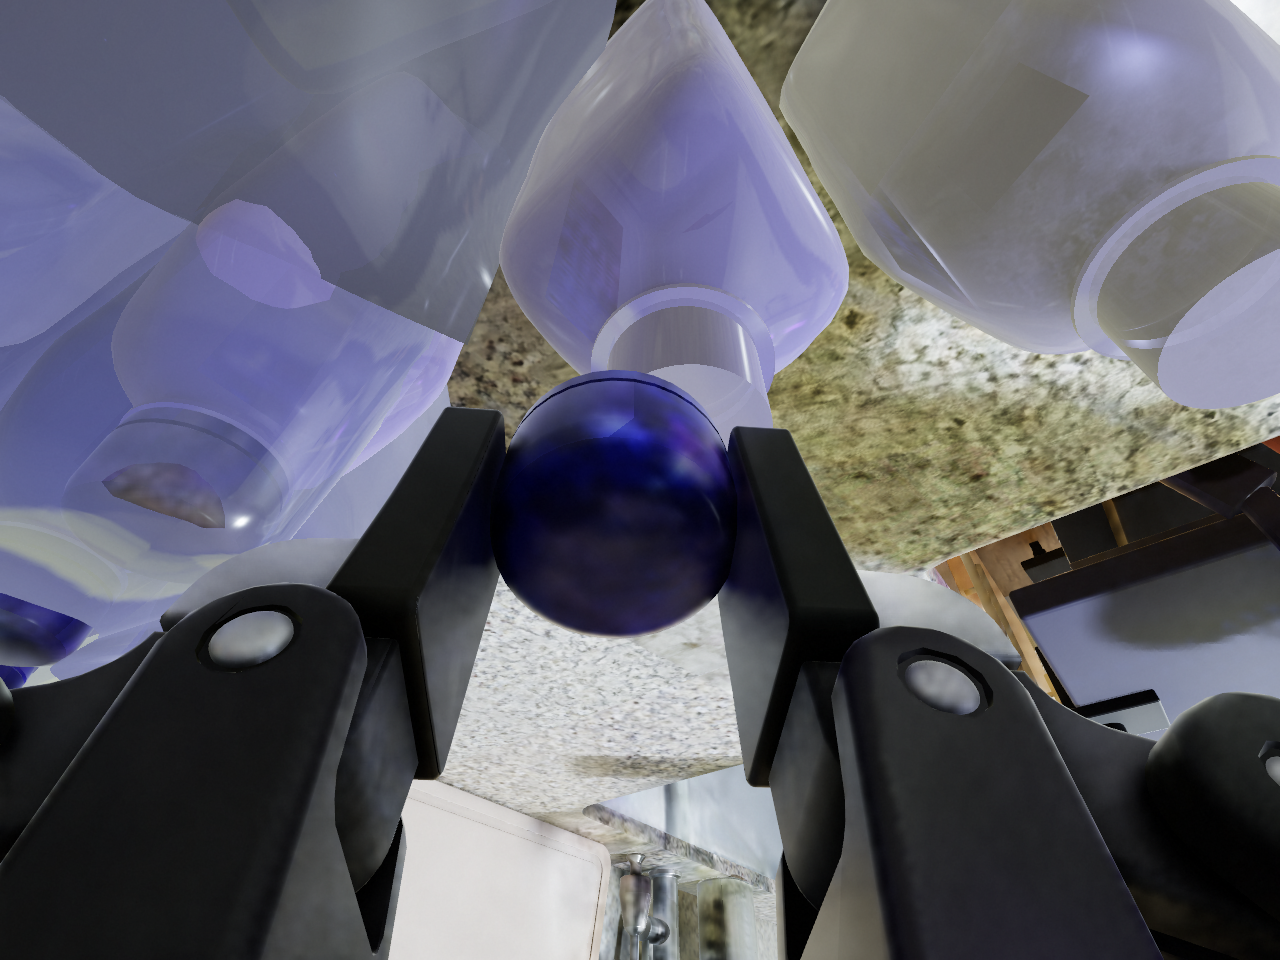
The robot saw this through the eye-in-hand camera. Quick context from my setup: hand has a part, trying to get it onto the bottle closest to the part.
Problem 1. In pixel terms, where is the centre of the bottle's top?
(686, 436)

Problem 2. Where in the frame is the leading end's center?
(618, 473)

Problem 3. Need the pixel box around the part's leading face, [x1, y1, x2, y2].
[509, 369, 726, 561]

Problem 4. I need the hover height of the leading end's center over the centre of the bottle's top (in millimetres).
9 mm

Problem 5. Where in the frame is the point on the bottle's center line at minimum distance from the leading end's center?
(689, 476)

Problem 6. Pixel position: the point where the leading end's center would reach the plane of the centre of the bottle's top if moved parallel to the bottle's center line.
(620, 433)

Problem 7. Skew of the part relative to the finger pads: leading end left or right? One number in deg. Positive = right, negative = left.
0

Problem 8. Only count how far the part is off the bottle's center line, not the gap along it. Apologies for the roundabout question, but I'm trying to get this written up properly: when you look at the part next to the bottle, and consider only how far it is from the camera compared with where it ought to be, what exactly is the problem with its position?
It's too close to the camera

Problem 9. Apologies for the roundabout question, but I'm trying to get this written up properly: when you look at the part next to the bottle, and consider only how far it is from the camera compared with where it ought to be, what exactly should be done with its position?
Move it farther from the camera

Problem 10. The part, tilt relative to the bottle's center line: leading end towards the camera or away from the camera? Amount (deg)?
Away, 15 deg

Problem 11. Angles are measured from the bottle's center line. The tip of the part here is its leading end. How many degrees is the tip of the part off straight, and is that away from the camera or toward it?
15°, away from the camera

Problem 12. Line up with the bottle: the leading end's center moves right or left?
Right

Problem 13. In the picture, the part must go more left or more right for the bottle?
More right
